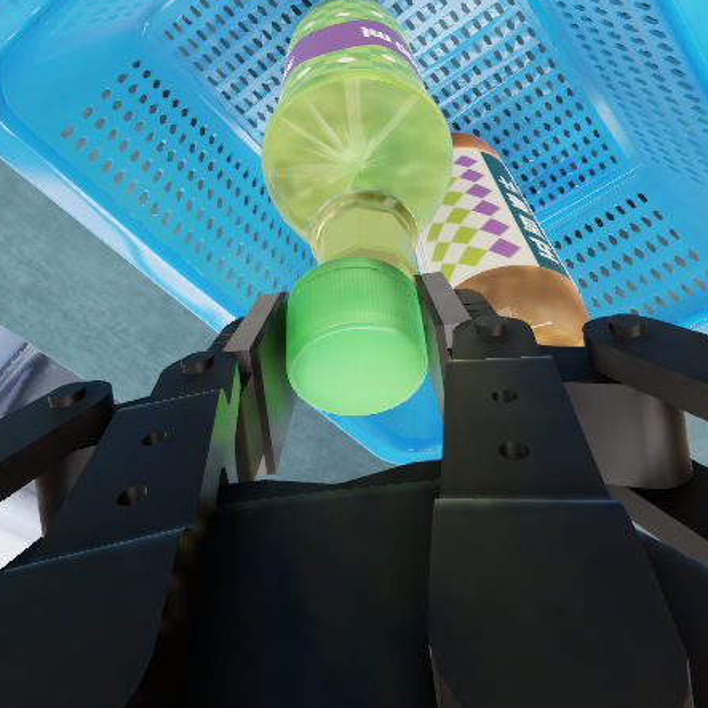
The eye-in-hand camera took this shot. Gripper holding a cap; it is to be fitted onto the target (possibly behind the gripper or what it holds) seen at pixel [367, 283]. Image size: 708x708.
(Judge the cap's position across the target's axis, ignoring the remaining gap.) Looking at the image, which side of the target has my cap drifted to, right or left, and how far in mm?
Left, 4 mm
